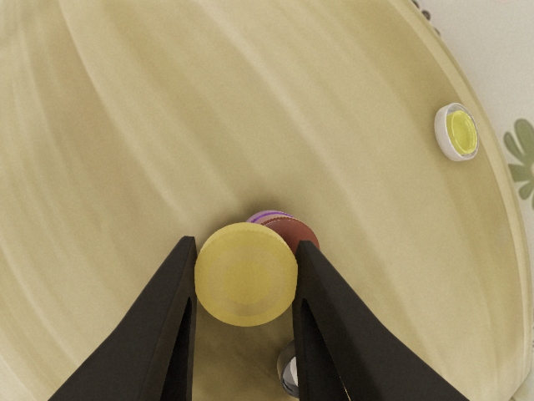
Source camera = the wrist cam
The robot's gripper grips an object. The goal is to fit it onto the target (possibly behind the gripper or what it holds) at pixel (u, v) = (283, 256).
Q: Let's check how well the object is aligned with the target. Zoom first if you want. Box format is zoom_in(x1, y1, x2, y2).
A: zoom_in(100, 170, 330, 400)
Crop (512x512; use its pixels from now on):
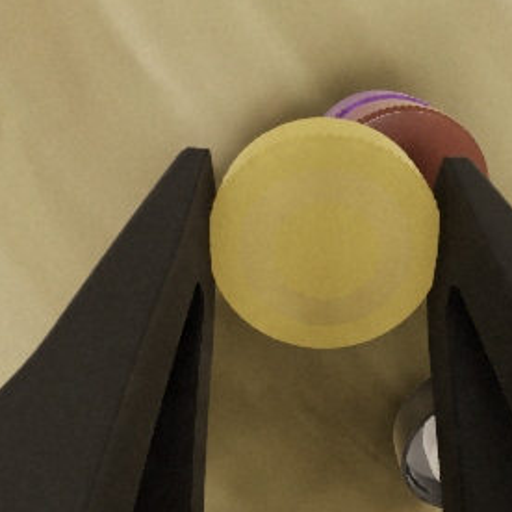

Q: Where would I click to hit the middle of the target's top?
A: x=407, y=193

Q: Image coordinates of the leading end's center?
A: x=323, y=221

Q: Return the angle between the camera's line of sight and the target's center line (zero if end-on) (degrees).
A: 17 deg

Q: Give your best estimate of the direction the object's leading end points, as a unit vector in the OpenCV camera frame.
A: [-0.12, -0.11, 0.99]

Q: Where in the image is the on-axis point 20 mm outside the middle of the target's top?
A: x=436, y=226

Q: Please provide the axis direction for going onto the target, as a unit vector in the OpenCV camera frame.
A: [-0.13, 0.00, 0.99]

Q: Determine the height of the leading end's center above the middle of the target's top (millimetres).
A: 14.1 mm

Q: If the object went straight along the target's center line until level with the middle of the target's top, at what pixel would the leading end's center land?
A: x=319, y=198

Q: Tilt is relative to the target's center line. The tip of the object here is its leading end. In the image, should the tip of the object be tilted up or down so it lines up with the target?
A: down

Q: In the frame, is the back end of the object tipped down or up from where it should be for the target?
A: down
